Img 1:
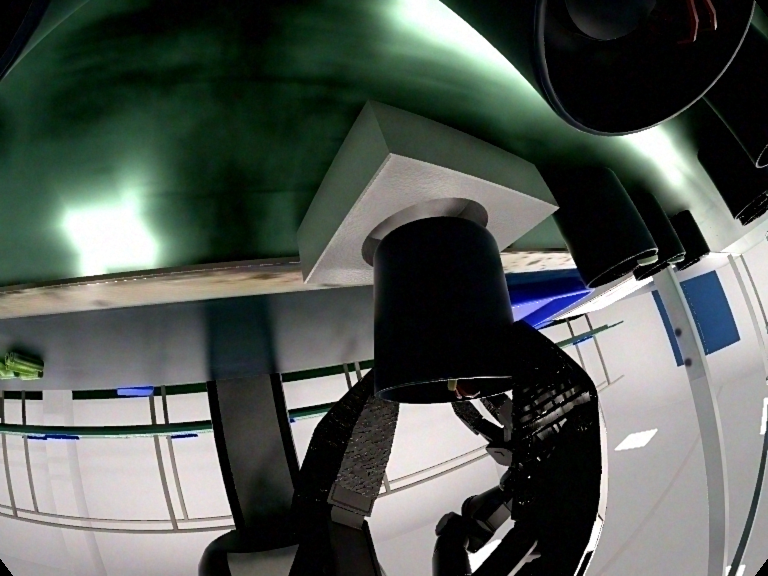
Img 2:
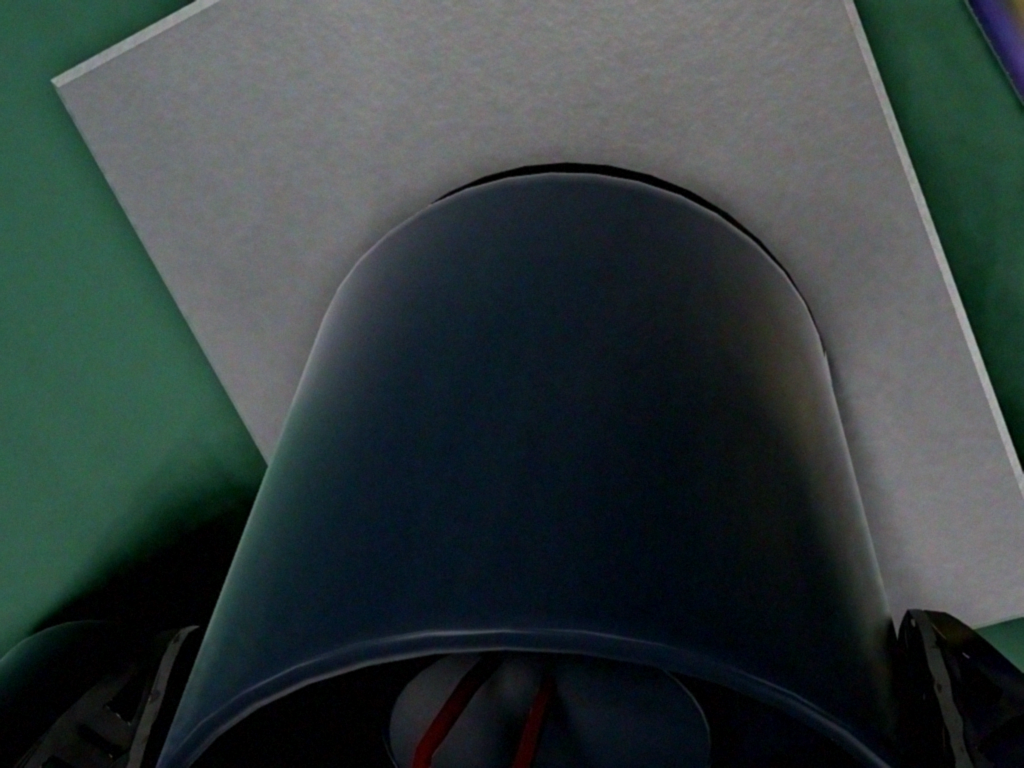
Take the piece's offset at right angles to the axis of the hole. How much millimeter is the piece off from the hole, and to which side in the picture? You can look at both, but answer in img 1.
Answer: 1.8 mm to the right
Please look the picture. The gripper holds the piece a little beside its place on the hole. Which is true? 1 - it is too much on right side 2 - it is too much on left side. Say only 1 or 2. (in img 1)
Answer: 1
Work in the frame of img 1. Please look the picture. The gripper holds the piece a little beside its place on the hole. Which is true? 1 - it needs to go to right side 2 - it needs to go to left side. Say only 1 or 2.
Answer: 2
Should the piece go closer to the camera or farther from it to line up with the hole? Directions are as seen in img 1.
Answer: Closer
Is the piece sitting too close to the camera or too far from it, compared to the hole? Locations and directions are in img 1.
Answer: Too far
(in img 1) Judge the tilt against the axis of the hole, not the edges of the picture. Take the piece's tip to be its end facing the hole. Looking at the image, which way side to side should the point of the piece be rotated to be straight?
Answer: Left
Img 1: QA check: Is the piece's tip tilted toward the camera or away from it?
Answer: The tip is tilted 10° away from the camera.
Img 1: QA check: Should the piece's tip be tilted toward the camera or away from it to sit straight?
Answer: The tip should be tilted 10° toward the camera.
